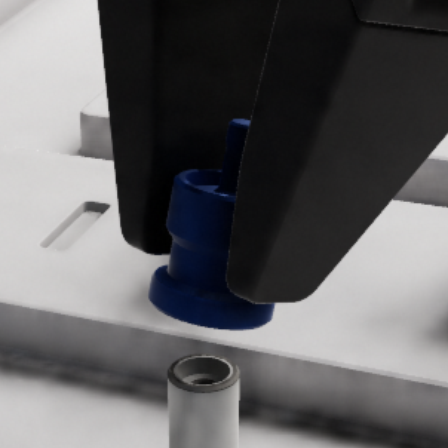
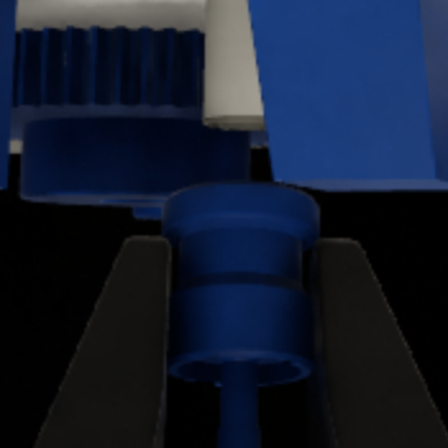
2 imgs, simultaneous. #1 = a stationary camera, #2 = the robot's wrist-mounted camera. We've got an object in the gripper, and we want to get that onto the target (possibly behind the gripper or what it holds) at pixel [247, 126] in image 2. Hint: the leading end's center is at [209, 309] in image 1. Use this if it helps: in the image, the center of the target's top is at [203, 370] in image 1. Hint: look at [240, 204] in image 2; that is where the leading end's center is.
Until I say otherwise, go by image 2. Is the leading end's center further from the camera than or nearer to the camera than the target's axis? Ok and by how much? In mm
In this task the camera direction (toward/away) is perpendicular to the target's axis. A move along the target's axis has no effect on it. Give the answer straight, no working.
2 mm nearer
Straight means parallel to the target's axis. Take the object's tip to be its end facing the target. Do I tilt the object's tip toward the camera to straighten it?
Yes.
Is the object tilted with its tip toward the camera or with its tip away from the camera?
It's tilted 15° with its tip away from the camera.
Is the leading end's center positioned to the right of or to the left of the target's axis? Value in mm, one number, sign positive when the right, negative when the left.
0
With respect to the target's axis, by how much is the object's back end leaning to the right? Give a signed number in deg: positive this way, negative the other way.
0
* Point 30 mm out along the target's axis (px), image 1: [201, 134]
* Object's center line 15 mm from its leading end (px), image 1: [233, 185]
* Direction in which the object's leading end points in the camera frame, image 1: [-0.12, 0.93, 0.36]
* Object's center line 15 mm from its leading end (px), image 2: [239, 370]
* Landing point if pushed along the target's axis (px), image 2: [242, 124]
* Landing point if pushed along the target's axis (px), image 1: [209, 363]
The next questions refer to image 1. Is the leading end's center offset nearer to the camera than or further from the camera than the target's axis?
Further
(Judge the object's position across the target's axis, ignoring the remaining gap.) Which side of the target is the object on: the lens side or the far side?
the far side
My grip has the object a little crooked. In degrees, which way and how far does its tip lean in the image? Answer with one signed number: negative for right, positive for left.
11°
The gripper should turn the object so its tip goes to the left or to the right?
So the tip goes to the right.
